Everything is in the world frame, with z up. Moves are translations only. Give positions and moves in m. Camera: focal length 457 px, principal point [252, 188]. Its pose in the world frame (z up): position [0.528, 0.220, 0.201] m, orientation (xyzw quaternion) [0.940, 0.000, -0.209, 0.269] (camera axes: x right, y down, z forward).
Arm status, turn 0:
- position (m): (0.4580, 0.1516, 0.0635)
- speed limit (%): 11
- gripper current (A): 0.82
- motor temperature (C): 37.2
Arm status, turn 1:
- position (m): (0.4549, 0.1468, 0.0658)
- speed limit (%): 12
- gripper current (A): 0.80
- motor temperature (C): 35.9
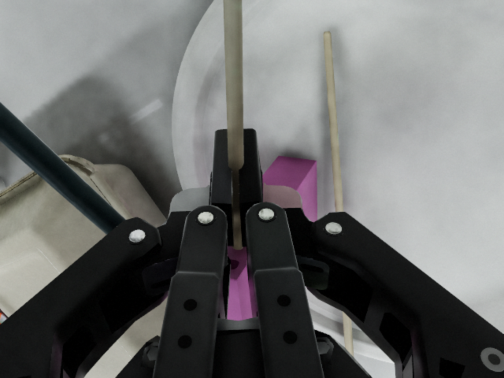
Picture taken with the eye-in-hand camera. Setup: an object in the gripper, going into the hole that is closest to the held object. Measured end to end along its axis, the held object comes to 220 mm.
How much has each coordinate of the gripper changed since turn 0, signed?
(-0.0031, -0.0048, 0.0023)
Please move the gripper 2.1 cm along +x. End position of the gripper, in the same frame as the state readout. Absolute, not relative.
(0.4759, 0.1468, 0.0658)
